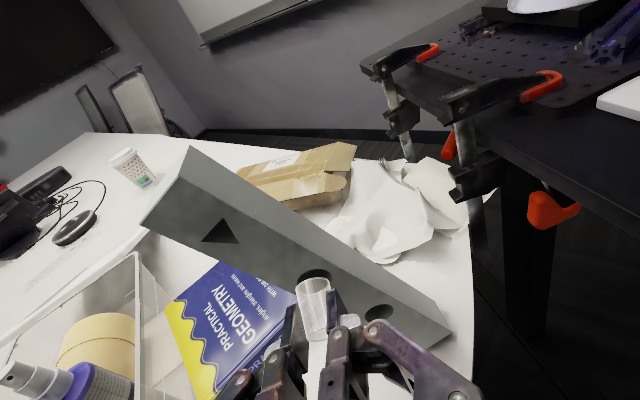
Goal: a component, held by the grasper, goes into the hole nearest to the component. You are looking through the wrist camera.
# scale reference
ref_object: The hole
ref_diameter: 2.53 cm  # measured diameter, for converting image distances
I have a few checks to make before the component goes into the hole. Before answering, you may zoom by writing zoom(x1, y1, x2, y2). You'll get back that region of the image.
zoom(260, 250, 370, 360)
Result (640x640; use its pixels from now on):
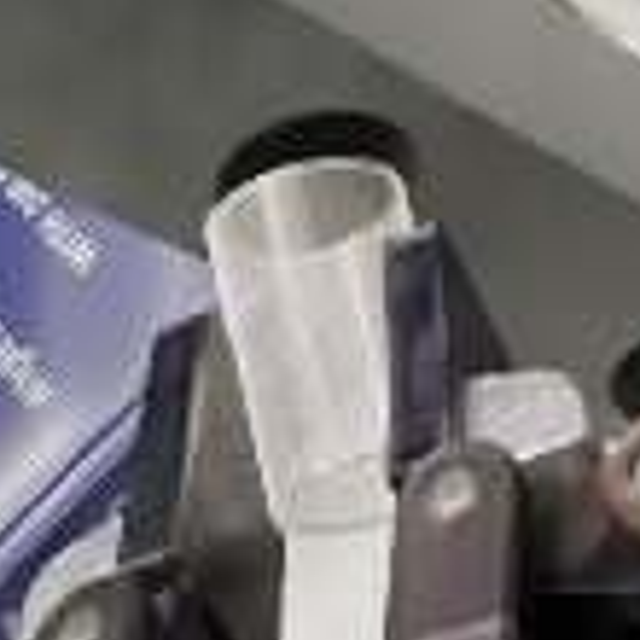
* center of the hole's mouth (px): (318, 183)
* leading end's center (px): (305, 210)
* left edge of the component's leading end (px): (207, 235)
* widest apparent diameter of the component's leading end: 202 px
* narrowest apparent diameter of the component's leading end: 91 px
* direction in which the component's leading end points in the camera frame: [-0.23, -0.72, 0.66]
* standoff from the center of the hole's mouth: 3 mm
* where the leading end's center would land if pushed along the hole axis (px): (300, 187)
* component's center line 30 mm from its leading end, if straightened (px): (352, 436)

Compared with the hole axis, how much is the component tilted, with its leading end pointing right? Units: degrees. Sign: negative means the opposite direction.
-1

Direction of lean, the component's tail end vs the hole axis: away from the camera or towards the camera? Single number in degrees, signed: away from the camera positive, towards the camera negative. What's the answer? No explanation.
12
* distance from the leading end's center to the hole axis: 2 mm
